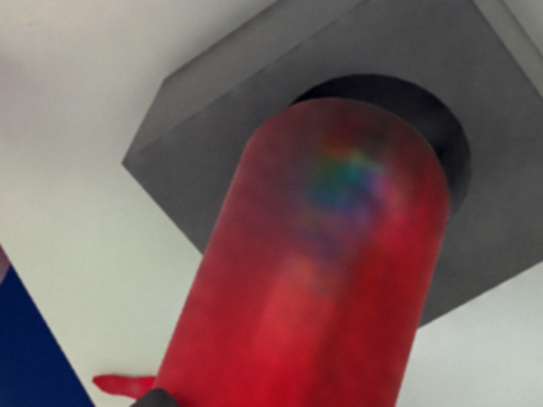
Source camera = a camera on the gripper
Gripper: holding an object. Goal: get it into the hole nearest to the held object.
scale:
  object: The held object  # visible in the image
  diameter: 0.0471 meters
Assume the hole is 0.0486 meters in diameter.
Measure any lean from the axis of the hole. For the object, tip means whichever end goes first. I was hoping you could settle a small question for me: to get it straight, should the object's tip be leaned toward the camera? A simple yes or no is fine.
No
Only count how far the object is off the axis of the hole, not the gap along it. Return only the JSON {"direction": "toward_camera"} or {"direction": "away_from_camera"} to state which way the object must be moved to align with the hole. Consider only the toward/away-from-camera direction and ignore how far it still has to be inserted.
{"direction": "away_from_camera"}
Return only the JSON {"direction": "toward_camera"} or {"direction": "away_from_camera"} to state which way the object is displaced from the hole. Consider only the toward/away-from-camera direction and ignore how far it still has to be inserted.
{"direction": "toward_camera"}
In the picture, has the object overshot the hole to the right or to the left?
It has overshot to the left.
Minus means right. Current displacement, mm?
5 mm
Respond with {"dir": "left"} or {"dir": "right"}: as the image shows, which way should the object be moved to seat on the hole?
{"dir": "right"}
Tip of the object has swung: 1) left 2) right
2
